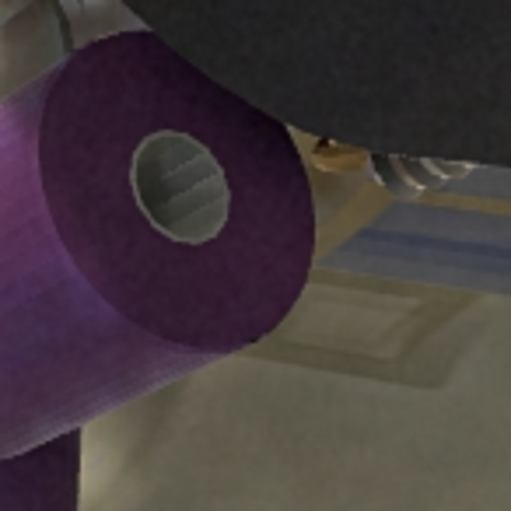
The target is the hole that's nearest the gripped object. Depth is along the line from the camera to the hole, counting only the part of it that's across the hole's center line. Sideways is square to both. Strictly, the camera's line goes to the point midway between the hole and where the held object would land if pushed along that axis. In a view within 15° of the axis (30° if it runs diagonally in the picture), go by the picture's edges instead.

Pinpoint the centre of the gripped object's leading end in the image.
(367, 173)
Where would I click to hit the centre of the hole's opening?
(180, 186)
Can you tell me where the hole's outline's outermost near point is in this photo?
(143, 206)
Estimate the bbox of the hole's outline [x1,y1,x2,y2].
[135, 135, 225, 238]
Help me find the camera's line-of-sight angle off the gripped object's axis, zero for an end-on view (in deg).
57°
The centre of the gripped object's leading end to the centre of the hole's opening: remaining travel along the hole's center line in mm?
8.4 mm
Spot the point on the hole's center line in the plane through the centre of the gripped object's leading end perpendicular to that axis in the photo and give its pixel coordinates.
(274, 133)
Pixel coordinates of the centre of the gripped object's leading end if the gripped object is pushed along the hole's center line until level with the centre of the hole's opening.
(269, 224)
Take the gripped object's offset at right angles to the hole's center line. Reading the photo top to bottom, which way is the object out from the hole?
Toward the bottom
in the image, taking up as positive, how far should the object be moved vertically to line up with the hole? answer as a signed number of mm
+4.2 mm
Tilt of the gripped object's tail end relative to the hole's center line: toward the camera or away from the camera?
away
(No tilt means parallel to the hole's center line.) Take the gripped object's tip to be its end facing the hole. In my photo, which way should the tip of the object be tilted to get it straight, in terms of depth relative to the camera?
Away from the camera
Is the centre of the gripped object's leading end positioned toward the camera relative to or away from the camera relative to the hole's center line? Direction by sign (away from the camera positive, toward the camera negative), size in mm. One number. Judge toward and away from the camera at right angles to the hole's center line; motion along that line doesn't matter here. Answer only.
+4.5
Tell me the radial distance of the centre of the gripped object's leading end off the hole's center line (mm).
6.2 mm
